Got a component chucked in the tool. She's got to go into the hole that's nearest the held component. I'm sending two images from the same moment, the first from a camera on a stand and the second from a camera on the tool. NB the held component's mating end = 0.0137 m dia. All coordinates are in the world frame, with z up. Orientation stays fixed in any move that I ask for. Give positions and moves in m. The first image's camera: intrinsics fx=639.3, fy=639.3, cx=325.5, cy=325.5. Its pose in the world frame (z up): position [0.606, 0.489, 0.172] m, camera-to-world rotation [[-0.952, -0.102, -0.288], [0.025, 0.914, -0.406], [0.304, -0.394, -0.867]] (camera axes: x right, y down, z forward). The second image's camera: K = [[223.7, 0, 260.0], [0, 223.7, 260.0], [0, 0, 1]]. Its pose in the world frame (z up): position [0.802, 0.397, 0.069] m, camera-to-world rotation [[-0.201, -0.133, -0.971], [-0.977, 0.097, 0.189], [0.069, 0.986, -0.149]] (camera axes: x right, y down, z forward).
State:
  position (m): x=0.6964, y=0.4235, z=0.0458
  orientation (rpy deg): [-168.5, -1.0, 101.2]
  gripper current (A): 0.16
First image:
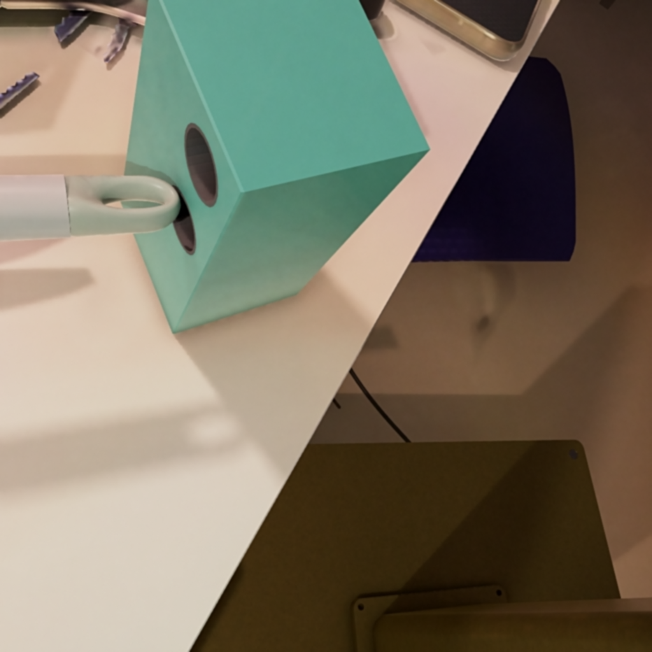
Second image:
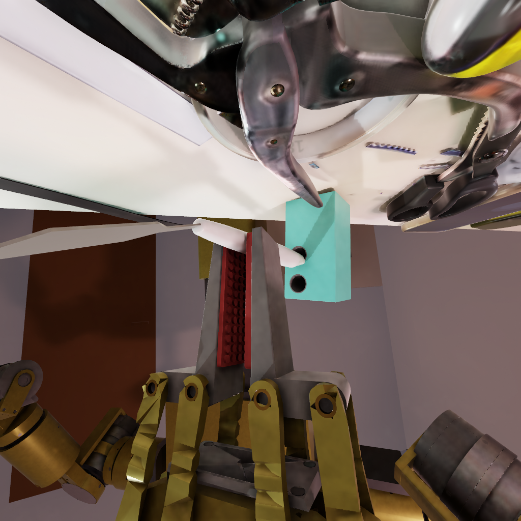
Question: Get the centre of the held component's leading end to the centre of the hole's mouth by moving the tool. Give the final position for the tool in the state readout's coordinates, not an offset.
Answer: x=0.6953, y=0.4241, z=0.0394
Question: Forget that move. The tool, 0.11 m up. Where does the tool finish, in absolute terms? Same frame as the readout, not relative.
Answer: x=0.6964, y=0.4235, z=0.1558
